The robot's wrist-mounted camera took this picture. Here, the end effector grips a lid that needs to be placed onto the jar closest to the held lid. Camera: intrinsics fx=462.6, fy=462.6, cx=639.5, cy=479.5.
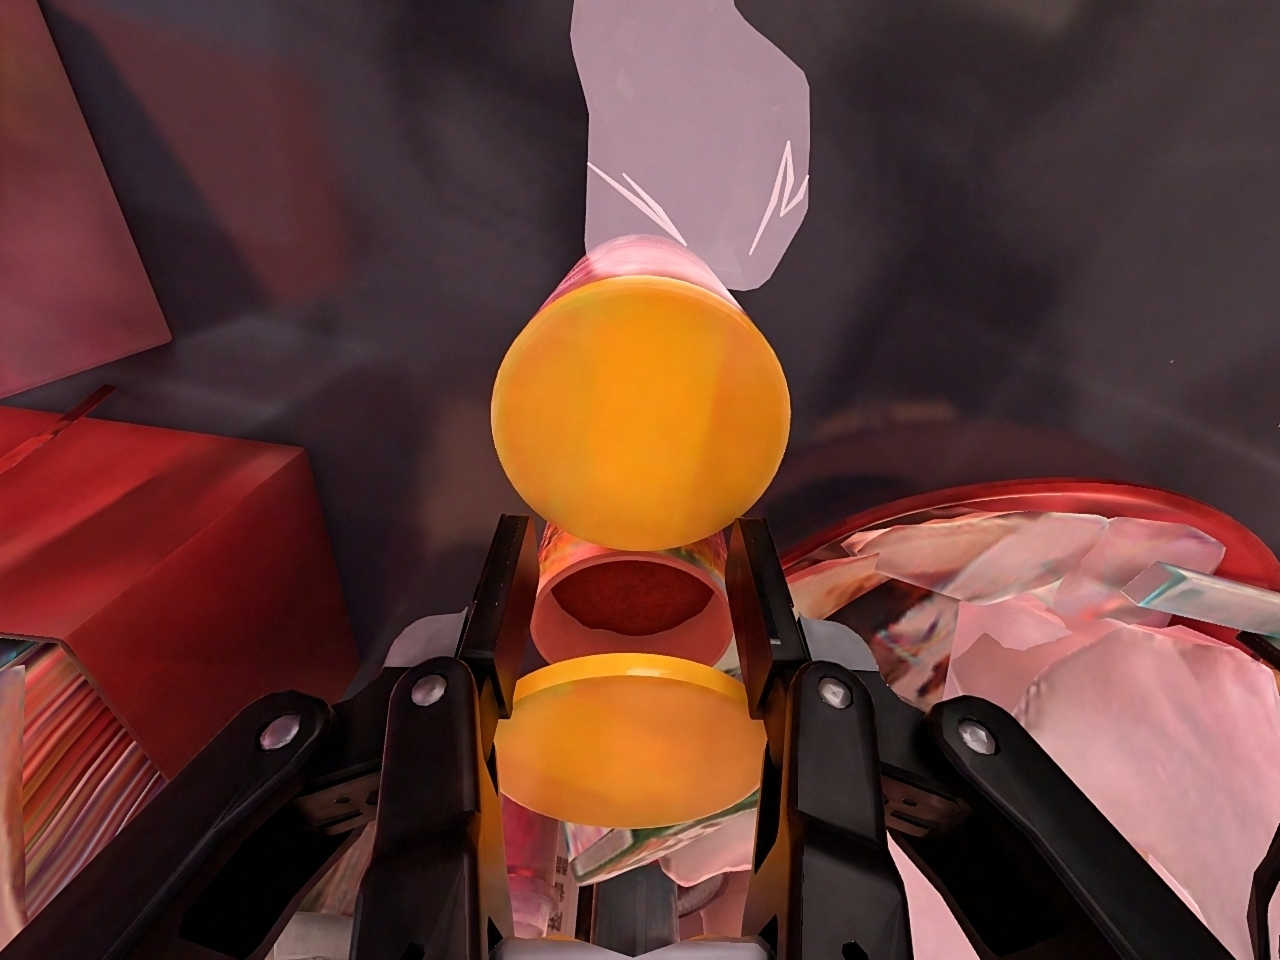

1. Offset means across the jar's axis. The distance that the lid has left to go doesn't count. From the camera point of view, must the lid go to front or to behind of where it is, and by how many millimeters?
To behind, 4.9 mm
